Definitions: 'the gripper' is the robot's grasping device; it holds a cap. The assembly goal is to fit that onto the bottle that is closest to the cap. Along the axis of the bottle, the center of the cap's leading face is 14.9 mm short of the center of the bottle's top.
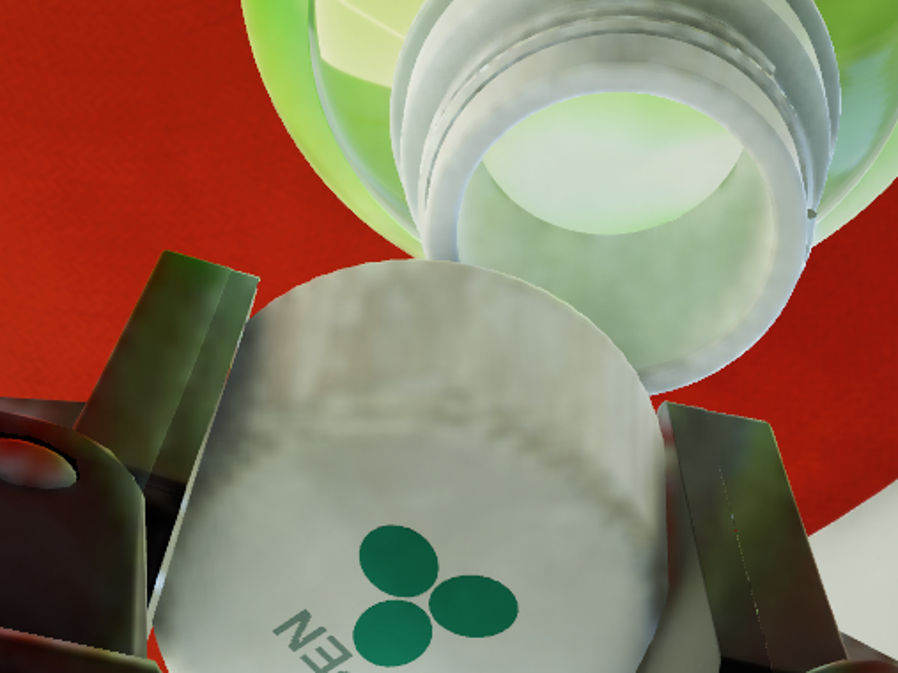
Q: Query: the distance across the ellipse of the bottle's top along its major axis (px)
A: 387 px

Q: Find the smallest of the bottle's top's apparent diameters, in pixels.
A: 339 px

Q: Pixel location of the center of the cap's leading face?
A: [422, 462]

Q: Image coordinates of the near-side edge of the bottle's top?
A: [627, 60]

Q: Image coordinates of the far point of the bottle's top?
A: [600, 402]

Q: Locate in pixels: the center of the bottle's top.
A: [613, 239]

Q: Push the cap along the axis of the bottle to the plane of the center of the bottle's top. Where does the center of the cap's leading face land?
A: [436, 348]

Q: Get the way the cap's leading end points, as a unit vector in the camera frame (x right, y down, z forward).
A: [0.17, -0.53, 0.83]

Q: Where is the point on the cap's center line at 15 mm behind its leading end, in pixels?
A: [404, 600]

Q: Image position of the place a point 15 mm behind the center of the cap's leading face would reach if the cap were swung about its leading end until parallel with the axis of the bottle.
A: [405, 600]

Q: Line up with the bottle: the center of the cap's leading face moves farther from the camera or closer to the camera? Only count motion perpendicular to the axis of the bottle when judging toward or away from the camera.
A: Closer

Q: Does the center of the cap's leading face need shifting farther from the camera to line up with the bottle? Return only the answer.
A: No

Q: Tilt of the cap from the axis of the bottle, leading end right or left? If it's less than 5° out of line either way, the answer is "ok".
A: ok

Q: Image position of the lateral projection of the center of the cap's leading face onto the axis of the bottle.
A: [615, 348]

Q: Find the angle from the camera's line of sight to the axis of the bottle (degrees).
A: 26°

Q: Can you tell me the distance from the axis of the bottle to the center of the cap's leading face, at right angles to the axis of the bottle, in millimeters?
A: 14.4 mm
